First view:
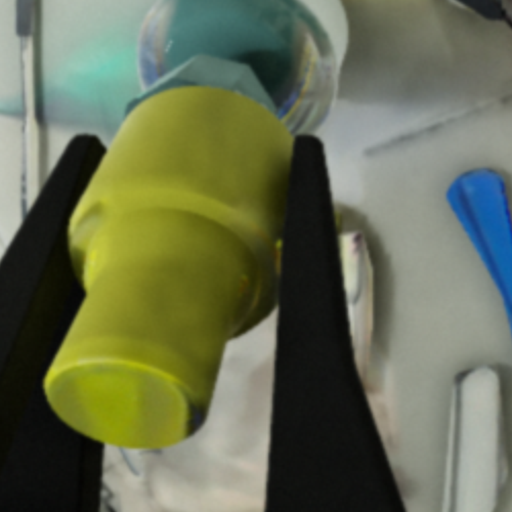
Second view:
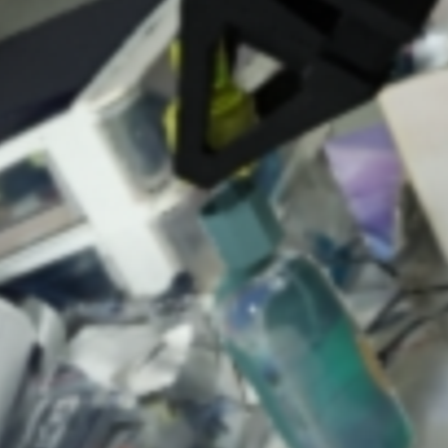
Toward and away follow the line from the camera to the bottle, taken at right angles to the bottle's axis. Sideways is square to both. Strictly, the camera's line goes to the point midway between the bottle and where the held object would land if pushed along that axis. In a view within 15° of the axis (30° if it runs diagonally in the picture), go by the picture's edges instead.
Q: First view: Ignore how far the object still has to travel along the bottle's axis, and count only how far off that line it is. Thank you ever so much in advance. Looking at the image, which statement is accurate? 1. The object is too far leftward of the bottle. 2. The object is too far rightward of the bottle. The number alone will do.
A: 2
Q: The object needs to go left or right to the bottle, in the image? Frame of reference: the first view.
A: Left
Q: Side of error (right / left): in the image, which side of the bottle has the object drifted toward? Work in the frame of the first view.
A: Right
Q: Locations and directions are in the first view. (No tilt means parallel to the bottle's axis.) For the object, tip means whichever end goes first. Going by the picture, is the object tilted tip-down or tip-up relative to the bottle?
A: tip-up
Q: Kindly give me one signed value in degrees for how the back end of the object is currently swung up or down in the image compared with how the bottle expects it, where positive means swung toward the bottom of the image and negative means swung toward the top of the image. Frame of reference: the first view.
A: +15.0°
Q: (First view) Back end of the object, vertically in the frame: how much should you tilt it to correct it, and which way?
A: 15.0°, up
